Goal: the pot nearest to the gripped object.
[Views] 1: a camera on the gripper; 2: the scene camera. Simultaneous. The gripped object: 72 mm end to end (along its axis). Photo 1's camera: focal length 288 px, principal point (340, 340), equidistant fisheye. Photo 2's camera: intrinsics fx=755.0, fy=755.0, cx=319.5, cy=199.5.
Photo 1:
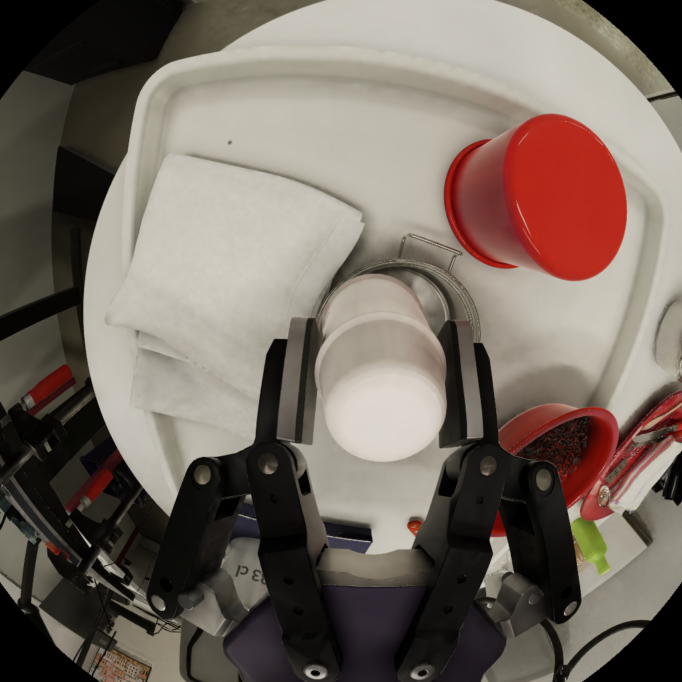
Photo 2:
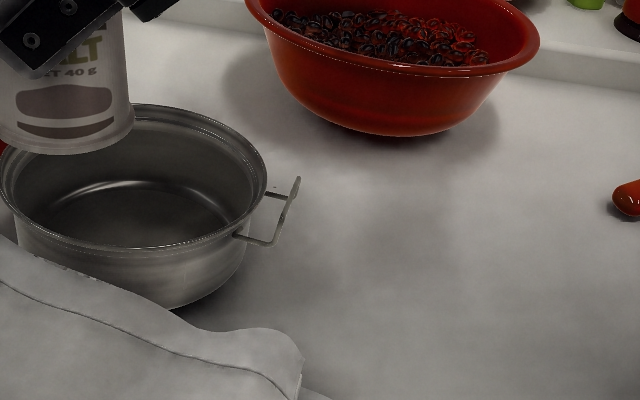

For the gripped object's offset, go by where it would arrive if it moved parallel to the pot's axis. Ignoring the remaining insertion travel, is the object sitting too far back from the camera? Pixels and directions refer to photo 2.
No.
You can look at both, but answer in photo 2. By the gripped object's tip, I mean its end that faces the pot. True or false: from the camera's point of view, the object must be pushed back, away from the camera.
True
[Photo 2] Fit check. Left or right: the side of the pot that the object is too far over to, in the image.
Left
